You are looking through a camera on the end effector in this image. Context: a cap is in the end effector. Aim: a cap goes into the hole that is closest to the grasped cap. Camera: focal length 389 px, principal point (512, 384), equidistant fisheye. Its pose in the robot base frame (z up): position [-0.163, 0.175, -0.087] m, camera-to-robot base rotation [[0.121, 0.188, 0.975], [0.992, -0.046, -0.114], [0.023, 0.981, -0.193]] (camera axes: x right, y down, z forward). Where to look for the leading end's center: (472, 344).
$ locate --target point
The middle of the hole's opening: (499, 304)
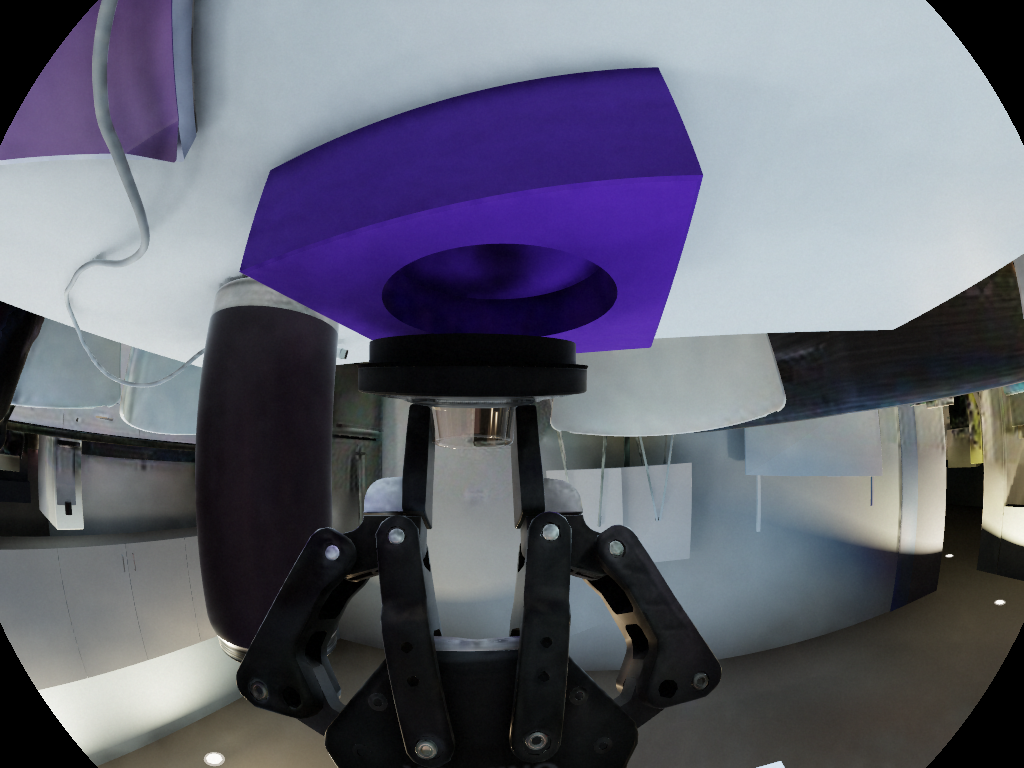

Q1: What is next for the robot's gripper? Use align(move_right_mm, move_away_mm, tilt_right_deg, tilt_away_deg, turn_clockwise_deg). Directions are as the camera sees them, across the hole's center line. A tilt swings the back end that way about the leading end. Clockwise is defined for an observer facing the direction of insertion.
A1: align(9.4, 0.2, 1, -12, 0)
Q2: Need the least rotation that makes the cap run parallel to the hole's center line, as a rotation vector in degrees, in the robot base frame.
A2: [-3, -12, 0]
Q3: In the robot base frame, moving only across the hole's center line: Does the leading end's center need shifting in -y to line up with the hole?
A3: No
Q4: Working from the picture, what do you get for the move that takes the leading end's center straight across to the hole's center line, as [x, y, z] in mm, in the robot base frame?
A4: [1.9, 9.2, 0.0]
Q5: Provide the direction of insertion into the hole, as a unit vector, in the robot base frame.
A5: [0.00, 0.00, -1.00]
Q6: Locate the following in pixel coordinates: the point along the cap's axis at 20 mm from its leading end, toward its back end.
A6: (472, 403)
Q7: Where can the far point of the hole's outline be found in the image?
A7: (496, 340)
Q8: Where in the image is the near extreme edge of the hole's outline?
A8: (504, 243)
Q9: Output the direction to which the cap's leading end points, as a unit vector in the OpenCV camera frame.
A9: [0.01, -1.00, -0.02]
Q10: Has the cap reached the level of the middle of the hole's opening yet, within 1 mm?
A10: No
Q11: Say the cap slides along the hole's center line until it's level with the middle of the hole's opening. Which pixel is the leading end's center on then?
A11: (472, 304)
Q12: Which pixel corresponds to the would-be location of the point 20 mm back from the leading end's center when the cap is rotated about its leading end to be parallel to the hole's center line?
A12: (472, 403)
